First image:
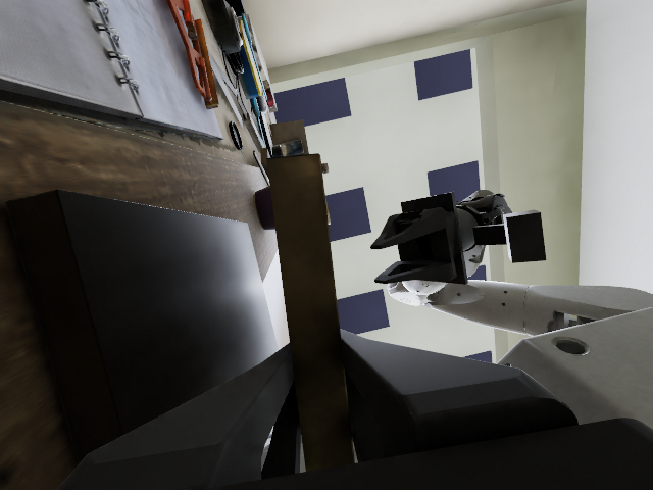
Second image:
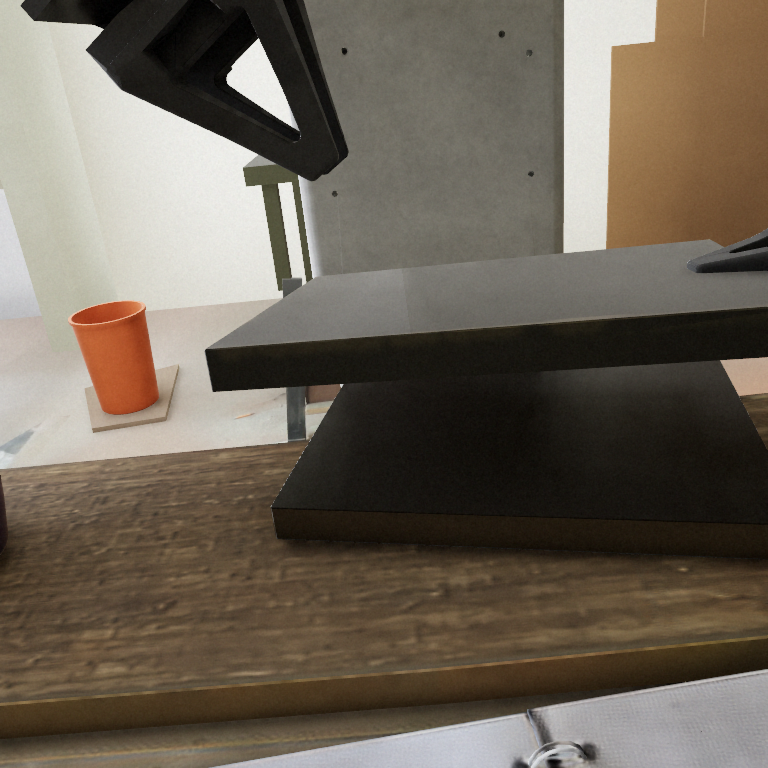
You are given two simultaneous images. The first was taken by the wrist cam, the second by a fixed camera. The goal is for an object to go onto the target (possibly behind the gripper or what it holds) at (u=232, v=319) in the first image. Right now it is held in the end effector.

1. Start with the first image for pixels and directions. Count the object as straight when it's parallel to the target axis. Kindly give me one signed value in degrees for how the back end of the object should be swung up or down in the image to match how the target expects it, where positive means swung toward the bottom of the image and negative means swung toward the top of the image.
-5.7°
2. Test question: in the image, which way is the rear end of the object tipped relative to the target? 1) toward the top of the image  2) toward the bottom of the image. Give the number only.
2
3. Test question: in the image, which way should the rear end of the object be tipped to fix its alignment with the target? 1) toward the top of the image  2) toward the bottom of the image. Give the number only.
1
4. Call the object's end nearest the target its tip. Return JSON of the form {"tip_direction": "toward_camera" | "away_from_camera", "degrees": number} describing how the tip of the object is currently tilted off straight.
{"tip_direction": "toward_camera", "degrees": 4.3}
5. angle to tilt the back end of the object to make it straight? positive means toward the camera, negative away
+4.3°
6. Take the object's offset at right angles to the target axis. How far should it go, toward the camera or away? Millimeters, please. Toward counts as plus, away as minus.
+10 mm
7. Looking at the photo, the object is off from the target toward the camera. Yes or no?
No
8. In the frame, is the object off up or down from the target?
down
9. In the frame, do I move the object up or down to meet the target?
up
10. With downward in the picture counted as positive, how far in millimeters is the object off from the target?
+2 mm
